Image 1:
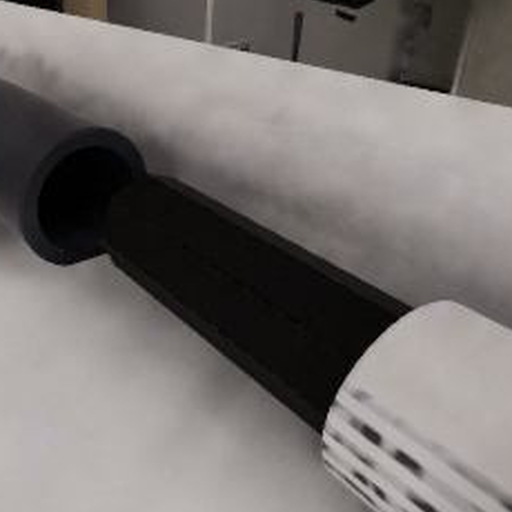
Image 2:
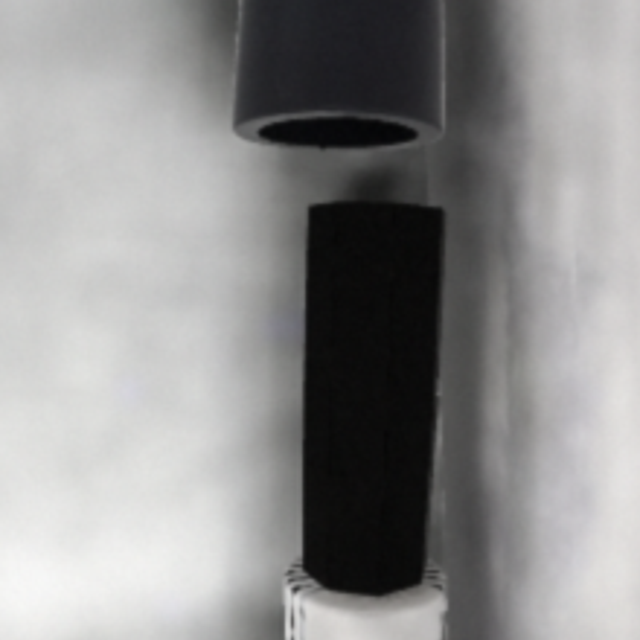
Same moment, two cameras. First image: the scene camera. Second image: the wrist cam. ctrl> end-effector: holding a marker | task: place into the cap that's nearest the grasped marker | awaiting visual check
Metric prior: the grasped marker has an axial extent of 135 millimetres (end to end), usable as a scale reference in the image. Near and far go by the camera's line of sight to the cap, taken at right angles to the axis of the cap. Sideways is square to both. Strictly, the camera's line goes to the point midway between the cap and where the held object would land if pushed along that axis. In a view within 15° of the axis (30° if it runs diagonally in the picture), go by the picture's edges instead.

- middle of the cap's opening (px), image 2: (338, 130)
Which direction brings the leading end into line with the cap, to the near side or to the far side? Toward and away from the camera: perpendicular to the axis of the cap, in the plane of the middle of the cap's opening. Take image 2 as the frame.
near side
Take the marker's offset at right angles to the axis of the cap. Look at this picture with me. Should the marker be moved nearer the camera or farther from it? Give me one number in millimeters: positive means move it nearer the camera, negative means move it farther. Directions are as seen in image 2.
+2 mm
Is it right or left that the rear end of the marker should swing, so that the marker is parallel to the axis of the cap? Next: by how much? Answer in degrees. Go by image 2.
1° right
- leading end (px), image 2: (378, 208)
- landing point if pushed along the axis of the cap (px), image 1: (114, 201)
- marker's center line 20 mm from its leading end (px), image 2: (371, 408)
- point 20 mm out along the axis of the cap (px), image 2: (334, 337)
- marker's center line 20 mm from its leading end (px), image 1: (247, 291)
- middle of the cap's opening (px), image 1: (86, 199)
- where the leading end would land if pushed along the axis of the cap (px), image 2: (380, 135)
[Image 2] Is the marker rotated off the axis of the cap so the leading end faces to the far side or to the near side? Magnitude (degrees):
0°
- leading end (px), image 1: (144, 221)
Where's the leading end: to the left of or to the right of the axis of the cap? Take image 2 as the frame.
right
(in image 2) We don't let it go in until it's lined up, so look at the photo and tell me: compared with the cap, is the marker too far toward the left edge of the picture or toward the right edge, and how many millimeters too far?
Toward the right edge, 4 mm
